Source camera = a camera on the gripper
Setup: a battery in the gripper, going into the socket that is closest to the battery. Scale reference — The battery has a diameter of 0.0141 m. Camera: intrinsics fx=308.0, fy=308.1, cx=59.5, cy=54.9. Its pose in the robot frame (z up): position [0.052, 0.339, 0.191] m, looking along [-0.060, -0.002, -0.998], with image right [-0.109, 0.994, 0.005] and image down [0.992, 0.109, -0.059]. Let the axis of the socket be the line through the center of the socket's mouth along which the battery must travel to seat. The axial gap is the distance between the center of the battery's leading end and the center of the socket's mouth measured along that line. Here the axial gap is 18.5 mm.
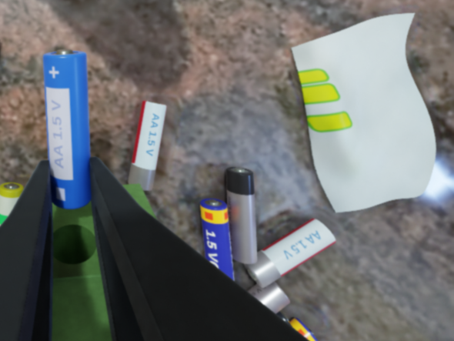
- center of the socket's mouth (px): [72, 242]
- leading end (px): [71, 198]
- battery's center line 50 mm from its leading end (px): [64, 51]
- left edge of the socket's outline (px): [48, 244]
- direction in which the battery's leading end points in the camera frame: [0.05, 0.99, 0.11]
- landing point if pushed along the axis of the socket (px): [73, 244]
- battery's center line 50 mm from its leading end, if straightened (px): [63, 54]
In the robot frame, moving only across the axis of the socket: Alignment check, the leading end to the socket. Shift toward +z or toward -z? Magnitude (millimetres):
-z, 0.5 mm
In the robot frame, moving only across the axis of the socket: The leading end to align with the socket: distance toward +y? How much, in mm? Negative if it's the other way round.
-0.3
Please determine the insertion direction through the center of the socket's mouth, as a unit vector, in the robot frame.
[0.94, 0.16, -0.29]
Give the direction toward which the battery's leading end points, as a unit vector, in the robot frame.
[0.97, 0.15, -0.17]
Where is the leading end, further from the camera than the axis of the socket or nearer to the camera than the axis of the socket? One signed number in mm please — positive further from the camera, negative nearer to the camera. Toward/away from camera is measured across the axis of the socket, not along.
-0.5
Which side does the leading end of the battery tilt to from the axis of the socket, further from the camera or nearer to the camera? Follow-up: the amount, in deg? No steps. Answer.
nearer, 7.2 deg
